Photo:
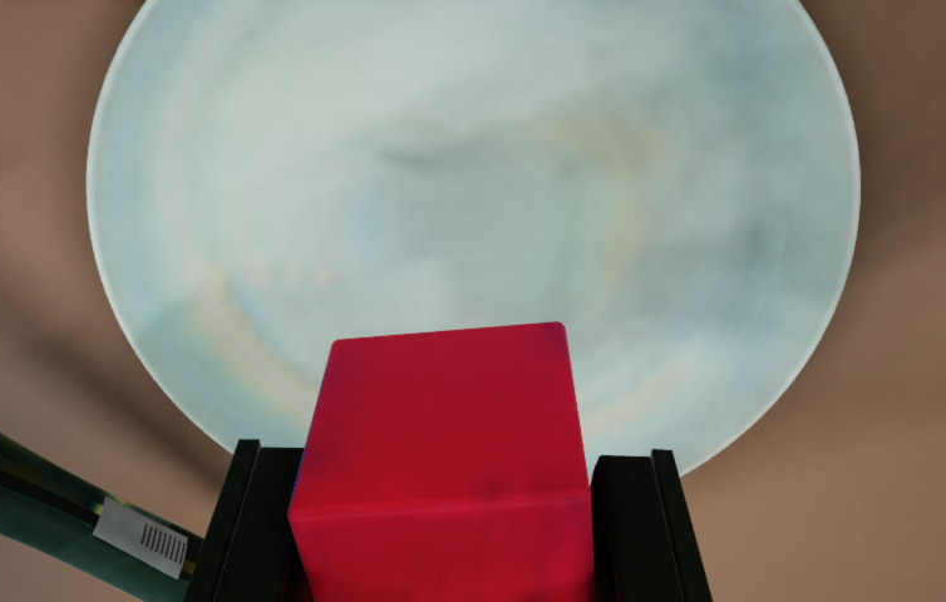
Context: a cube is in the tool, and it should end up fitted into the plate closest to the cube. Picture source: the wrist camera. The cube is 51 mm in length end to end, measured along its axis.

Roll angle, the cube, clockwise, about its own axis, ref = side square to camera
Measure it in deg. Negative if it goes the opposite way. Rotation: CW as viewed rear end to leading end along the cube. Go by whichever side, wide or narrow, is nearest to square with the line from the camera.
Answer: -8
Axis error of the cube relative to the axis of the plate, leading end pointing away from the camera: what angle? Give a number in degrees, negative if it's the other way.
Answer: 1
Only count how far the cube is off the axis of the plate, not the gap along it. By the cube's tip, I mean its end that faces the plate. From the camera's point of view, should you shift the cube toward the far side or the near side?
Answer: The near side
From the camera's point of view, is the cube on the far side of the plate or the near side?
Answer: The far side
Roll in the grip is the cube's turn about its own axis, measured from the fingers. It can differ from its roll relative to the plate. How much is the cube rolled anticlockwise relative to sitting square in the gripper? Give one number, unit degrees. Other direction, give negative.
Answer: 8
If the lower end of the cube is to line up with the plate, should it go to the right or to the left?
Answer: right
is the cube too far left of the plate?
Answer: yes
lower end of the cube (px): [459, 416]
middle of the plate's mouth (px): [470, 271]
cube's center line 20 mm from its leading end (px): [457, 479]
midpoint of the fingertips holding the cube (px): [456, 461]
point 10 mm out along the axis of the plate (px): [469, 293]
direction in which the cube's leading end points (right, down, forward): [0.02, -0.53, 0.85]
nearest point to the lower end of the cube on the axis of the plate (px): [468, 343]
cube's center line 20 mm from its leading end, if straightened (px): [457, 480]
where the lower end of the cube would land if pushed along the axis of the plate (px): [461, 338]
